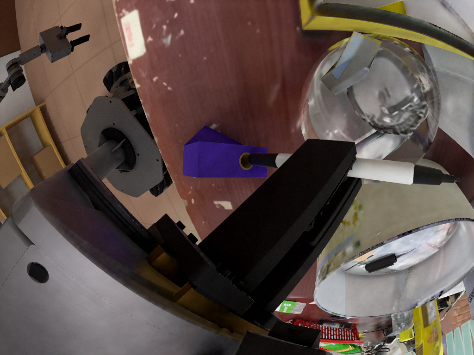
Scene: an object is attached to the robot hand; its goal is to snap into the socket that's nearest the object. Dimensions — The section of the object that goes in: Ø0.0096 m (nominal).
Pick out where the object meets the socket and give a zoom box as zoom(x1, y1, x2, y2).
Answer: zoom(200, 110, 300, 210)
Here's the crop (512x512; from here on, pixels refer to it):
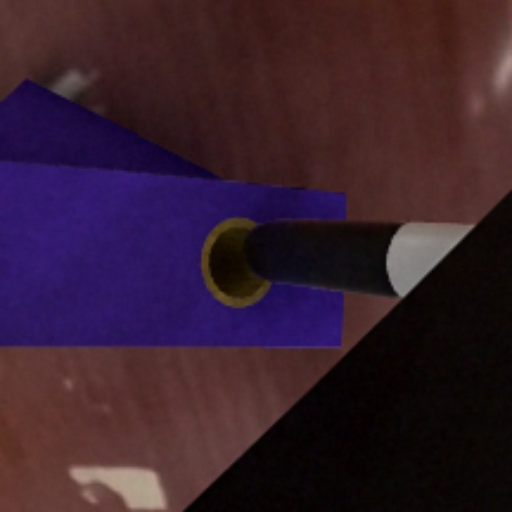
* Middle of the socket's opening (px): (239,262)
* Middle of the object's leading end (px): (258,249)
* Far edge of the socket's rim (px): (268,261)
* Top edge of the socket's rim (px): (238,226)
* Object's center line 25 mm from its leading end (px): (387,258)
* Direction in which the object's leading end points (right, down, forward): [-0.62, -0.11, 0.78]

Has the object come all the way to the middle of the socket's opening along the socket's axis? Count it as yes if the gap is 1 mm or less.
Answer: Yes
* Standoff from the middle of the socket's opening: 0.7 mm
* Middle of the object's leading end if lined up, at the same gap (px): (242,262)
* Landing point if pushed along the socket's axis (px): (255,250)
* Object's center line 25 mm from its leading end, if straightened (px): (370,246)

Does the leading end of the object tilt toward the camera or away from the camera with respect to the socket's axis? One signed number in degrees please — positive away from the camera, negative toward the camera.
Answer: -7

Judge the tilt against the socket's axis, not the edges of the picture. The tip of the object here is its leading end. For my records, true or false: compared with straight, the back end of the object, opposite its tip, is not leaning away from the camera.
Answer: False

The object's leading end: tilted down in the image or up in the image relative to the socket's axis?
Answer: Up

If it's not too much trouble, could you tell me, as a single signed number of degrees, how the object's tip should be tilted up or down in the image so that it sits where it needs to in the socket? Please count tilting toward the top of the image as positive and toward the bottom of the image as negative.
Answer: -4°

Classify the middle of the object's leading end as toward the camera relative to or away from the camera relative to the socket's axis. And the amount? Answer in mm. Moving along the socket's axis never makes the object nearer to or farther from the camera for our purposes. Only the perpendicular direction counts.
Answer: Away, 2.9 mm

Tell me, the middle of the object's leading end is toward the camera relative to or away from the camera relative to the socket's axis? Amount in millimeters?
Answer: Away, 2.9 mm
